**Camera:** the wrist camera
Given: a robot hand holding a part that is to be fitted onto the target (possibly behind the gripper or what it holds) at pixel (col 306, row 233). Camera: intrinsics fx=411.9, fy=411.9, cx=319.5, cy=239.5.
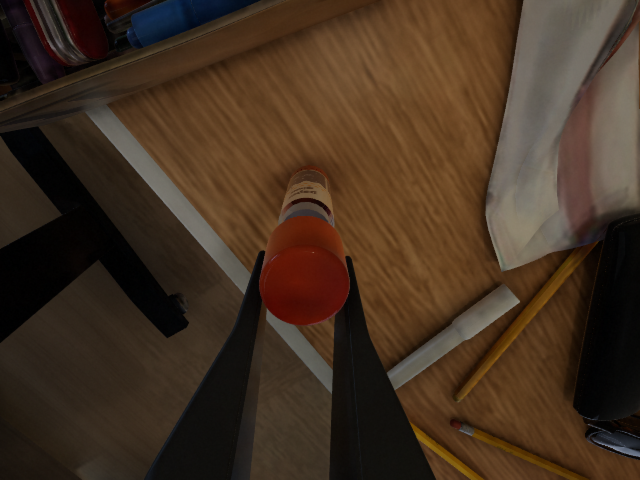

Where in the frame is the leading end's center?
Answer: (304, 251)
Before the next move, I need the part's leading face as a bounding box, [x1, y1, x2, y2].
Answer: [266, 215, 342, 285]
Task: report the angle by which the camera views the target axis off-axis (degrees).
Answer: 20 degrees
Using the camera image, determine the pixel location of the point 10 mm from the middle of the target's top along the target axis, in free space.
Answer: (305, 242)
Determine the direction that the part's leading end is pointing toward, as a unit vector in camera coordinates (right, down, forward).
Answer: [-0.05, -0.37, 0.93]
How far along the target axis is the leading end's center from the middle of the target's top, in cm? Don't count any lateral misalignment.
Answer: 3.16 cm
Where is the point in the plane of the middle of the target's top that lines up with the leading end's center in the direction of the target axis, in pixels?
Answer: (305, 222)
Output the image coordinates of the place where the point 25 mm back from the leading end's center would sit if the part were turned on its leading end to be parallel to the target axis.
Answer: (304, 285)
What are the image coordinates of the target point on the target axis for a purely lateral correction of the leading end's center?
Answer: (305, 264)
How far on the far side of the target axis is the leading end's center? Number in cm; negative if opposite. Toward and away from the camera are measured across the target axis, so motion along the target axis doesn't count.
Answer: -0.50
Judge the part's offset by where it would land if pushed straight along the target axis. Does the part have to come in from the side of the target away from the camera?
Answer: No
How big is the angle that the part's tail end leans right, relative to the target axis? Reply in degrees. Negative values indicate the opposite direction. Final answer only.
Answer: +1
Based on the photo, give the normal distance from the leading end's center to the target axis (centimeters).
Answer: 0.50 cm
